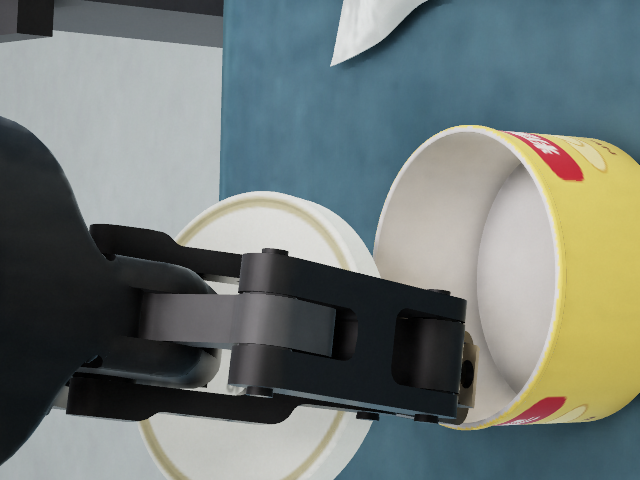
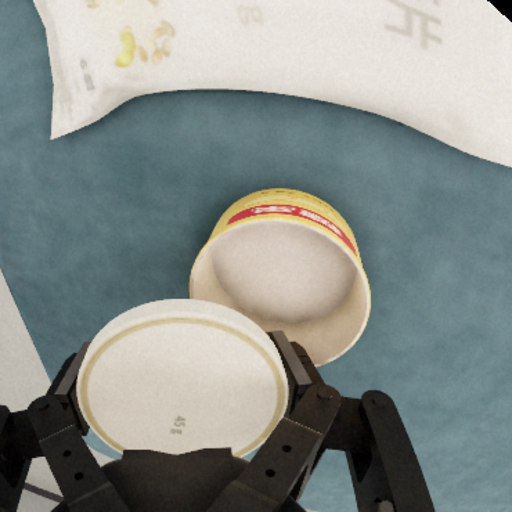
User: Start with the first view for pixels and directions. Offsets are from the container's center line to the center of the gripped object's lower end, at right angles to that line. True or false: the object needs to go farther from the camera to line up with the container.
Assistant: False
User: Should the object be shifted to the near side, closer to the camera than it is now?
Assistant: Yes
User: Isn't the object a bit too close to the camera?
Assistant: No
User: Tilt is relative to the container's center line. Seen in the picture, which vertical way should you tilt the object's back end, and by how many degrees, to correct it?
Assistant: Down, 8°
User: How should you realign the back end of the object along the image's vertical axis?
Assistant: Tilt it down
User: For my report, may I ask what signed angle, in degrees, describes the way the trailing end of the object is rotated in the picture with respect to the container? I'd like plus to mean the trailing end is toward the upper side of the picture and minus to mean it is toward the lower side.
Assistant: +8°
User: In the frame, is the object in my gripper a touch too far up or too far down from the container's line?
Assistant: down
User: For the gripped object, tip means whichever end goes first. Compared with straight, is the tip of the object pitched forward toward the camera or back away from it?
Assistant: The tip is pitched back away from the camera.
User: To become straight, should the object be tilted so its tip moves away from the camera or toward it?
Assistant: It should be tilted so its tip moves toward the camera.
